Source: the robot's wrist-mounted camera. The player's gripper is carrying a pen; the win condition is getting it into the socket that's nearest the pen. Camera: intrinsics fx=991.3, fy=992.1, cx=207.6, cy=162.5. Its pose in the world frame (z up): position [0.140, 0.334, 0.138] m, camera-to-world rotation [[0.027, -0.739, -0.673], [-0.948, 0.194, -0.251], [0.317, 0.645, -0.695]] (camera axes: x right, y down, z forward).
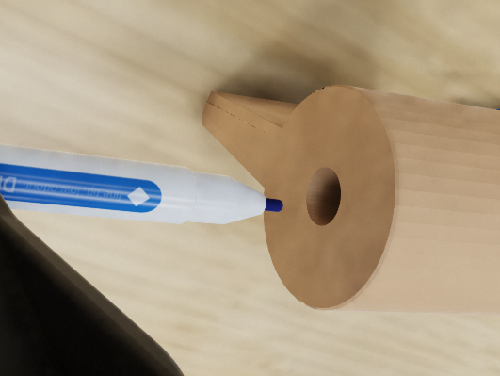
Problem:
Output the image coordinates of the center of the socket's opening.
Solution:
(323, 196)

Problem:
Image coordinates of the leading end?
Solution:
(281, 206)

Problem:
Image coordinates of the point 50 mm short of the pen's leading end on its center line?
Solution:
(33, 179)

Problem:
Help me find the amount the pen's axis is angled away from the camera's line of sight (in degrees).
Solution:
53°

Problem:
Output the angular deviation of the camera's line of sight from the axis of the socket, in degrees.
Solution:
54°

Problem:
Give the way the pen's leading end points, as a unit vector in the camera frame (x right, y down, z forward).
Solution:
[0.83, 0.11, 0.54]

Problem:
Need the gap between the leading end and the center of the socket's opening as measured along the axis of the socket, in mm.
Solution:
11.7 mm

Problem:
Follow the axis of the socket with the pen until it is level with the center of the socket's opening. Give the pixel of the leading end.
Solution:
(331, 210)

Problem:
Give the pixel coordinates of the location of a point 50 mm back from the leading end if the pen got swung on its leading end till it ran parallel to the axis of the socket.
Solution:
(25, 183)

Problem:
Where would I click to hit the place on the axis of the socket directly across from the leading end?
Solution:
(273, 191)

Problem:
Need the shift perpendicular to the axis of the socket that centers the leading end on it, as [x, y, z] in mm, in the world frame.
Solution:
[-0.1, 0.0, -4.2]

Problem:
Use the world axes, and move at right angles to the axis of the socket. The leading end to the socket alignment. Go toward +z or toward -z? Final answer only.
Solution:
-z

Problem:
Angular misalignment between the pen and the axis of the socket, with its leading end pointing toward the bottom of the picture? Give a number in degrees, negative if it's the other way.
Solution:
1

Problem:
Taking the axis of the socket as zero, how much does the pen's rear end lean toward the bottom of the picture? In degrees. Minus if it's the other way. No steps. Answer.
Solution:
-1

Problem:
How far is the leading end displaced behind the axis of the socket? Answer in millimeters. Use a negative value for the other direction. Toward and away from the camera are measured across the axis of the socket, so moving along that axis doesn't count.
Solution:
-3.3

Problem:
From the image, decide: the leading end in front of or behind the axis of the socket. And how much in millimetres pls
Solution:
In front, 3.3 mm

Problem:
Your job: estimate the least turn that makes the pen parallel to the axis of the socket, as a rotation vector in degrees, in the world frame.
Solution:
[-2, 1, 3]

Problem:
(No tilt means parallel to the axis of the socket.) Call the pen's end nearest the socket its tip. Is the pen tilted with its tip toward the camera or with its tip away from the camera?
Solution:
It's tilted 4° with its tip away from the camera.

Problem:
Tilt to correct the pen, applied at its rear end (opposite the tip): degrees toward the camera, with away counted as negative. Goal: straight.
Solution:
-4°

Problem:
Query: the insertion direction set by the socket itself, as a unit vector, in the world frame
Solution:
[-0.37, -0.93, 0.00]

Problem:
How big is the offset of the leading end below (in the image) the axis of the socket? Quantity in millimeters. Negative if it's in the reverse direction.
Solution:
2.6

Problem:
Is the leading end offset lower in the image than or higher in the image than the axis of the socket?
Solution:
Lower
